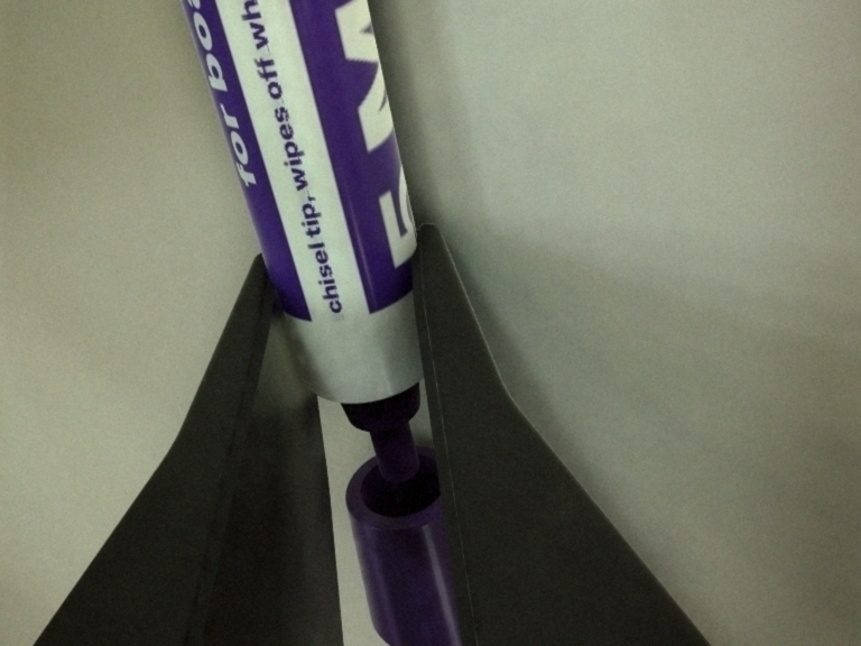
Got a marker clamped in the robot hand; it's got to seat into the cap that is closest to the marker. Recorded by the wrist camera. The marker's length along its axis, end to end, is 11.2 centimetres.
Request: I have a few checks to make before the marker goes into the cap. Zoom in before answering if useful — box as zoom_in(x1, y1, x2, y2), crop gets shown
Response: zoom_in(280, 320, 580, 620)
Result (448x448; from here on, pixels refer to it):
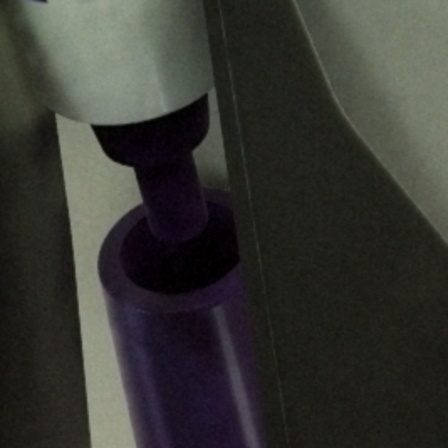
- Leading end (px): (183, 238)
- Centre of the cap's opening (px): (183, 245)
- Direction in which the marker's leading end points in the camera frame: [0.18, 0.82, 0.54]
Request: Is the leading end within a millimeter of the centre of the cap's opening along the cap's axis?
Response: Yes
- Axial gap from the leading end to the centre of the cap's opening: 1 mm
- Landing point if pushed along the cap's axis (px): (185, 244)
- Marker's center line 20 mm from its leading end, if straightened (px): (133, 53)
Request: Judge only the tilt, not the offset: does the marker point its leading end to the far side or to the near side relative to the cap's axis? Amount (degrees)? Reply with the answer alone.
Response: Near side, 1°
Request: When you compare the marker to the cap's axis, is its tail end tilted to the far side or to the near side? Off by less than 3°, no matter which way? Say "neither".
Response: neither
